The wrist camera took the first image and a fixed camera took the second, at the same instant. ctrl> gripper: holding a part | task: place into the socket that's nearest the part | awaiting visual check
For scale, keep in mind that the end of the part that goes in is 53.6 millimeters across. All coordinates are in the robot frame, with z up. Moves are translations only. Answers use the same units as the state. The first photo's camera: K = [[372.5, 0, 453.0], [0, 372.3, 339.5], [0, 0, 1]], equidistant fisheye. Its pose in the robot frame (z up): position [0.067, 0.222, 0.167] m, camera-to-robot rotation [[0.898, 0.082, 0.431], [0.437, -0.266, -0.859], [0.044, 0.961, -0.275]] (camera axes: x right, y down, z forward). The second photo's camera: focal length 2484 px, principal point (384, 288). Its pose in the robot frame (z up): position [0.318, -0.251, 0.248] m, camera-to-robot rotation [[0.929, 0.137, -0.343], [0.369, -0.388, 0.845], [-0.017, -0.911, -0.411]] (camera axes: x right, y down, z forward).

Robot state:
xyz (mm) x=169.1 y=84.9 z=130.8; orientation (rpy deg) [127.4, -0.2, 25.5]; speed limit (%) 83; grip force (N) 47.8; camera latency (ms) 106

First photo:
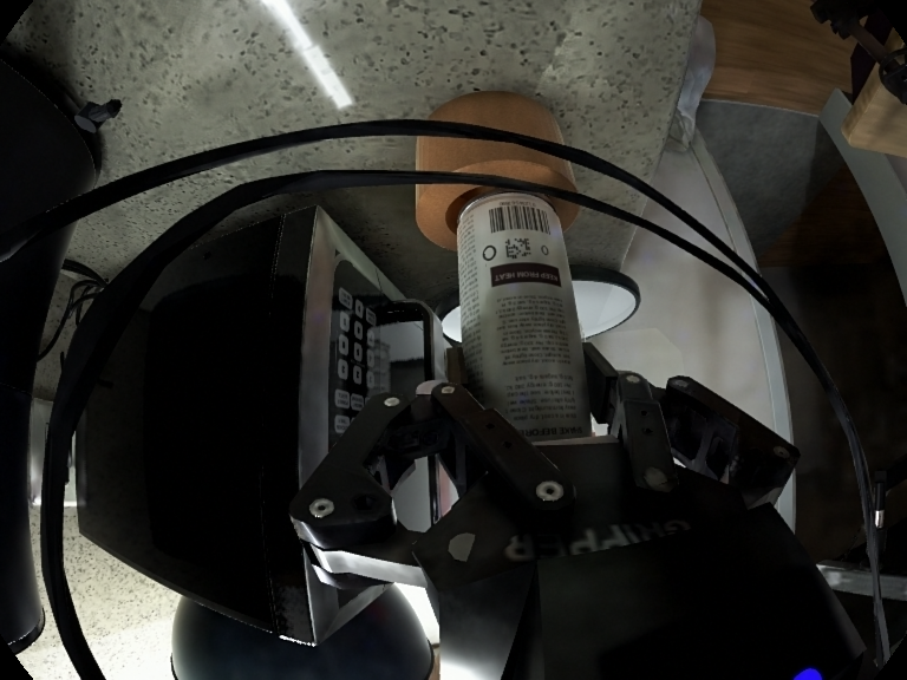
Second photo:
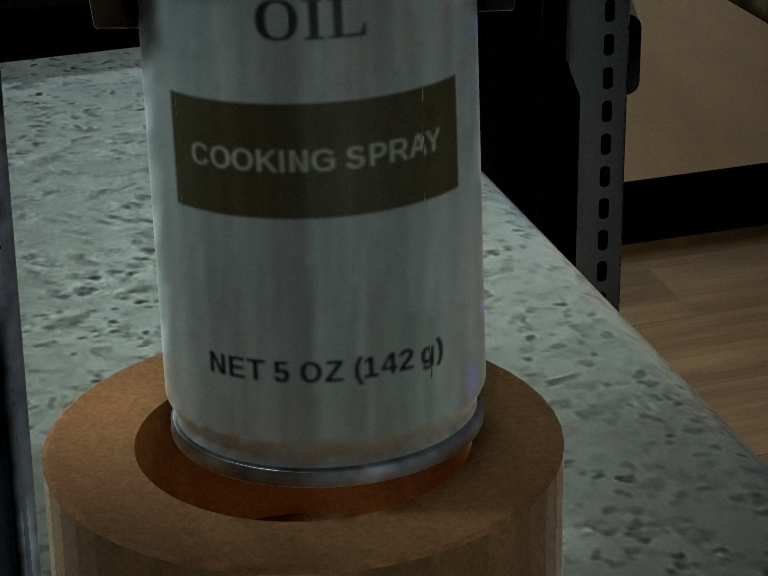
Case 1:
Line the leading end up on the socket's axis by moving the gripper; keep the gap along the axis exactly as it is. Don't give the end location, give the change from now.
x=-3.5 y=-2.5 z=0.0
